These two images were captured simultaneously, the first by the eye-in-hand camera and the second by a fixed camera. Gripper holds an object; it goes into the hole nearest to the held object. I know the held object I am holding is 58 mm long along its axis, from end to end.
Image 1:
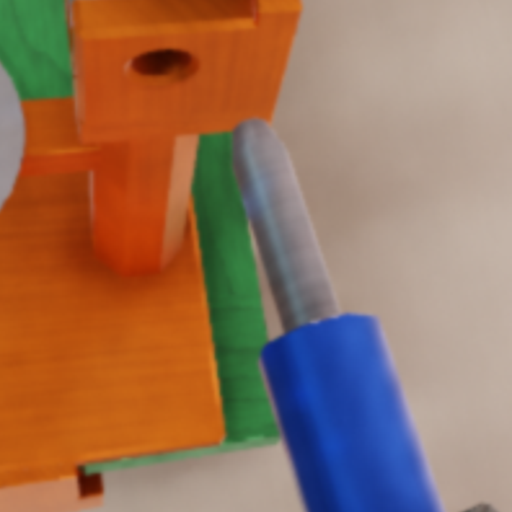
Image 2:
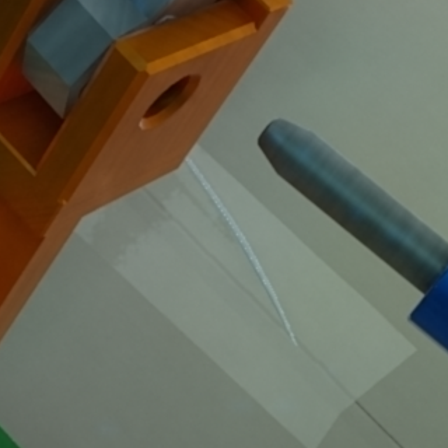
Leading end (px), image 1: [248, 125]
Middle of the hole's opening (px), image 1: [161, 67]
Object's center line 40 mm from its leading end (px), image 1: [366, 490]
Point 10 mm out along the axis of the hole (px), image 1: [173, 152]
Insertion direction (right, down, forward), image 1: [-0.18, -0.92, 0.35]
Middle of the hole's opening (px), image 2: [170, 100]
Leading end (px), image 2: [266, 129]
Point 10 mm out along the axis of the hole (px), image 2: [235, 169]
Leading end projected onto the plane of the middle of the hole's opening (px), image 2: [217, 78]
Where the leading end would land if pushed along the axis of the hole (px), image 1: [237, 61]
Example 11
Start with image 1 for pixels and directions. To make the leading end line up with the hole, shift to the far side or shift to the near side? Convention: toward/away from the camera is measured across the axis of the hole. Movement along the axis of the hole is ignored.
Near side
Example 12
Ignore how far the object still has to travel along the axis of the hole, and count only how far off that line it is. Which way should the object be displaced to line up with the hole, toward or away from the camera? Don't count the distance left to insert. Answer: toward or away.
toward
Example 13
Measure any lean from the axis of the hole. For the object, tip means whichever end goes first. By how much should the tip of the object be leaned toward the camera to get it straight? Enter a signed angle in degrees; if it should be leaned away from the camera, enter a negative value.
2°
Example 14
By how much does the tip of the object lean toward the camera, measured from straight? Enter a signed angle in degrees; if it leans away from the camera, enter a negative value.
-2°
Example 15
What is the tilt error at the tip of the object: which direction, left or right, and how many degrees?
Left, 7°
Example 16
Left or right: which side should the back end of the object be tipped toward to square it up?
Left
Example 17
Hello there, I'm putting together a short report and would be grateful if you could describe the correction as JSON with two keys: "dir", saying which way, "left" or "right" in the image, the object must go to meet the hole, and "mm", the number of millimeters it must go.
{"dir": "left", "mm": 8.2}
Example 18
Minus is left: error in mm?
8.2 mm
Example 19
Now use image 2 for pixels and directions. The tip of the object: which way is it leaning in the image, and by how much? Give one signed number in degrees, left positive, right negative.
7°
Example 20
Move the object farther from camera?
No
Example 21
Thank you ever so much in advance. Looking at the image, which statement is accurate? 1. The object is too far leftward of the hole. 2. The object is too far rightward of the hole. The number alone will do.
2
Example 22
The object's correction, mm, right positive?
-5.1 mm
